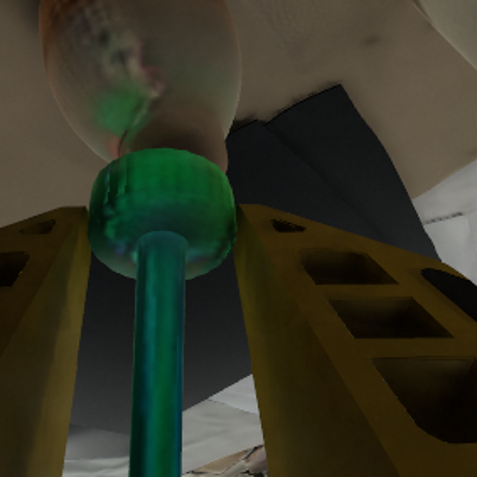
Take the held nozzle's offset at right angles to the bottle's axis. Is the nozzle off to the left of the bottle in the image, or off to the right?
It's off to the left.
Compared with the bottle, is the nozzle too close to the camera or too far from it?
Too close
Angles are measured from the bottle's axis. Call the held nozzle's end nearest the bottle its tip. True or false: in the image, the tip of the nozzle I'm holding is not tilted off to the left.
True
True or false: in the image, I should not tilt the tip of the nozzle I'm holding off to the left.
False
